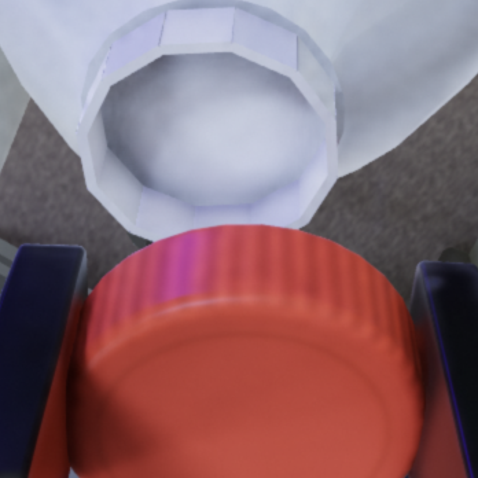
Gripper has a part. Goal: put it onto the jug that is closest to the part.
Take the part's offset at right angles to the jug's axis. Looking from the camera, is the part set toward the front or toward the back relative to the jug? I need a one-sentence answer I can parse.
It is set toward the back.
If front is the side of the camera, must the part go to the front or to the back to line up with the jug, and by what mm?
To the front, 11 mm.
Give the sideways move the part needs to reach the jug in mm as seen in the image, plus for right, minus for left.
-6 mm
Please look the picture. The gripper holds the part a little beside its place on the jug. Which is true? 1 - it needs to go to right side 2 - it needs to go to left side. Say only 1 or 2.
2
